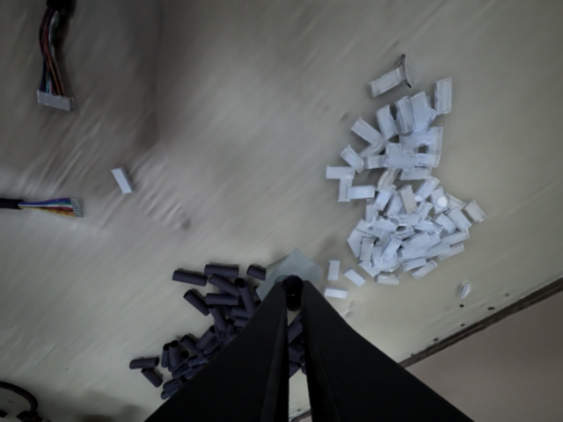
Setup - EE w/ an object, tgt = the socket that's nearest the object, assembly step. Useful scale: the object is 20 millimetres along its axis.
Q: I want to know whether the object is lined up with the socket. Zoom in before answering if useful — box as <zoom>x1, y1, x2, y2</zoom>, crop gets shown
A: <zoom>240, 250, 370, 380</zoom>
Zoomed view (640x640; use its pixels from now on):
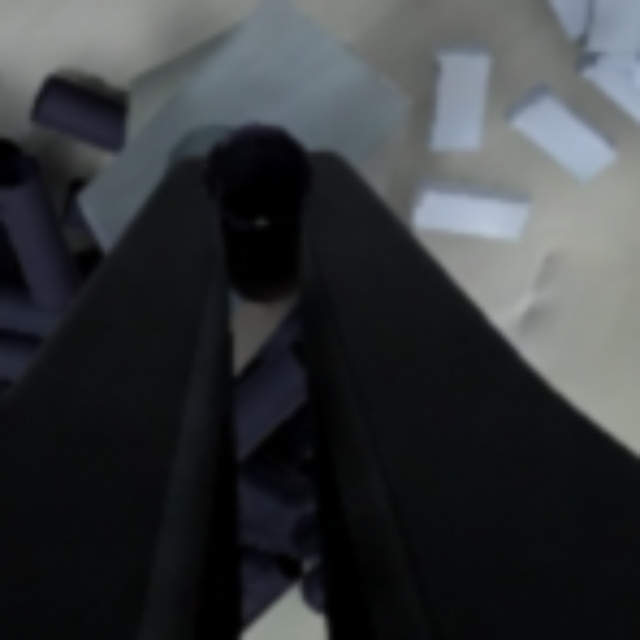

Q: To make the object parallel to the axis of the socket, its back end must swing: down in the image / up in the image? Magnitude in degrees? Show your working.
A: Leading end at (263, 257)
20 mm back along its center line: (258, 177)
If it were straight, that would be at (263, 184)
The difference has a component of 7.0 px up in the image
At about 17.41 px/mm, that's 7.0 / 17.41 = 0.4 mm
Its back end leans asin(0.4 / 20) = 1° that way, so its leading end points down in the image
=> Down, 1 deg

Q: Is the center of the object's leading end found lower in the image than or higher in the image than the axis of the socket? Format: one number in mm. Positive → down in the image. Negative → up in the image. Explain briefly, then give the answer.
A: Leading end at (263, 257), socket at (216, 175)
Gap along the axis ≈ 8.4 mm
Pushed straight in, it lands at (263, 280)
Its miss has a component of 106.0 px down in the image
Scale that way ≈ 12.87 px/mm
Offset = 106.0 / 12.87 = 8.2 mm
=> 8.2

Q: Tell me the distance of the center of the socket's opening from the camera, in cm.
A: 10.2 cm

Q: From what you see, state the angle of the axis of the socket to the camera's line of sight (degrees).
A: 15 deg

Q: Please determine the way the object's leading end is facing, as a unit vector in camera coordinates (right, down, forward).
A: [0.06, 0.55, 0.83]

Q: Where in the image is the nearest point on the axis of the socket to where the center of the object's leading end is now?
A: (213, 145)

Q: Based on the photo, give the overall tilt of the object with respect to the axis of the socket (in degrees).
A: 1 deg
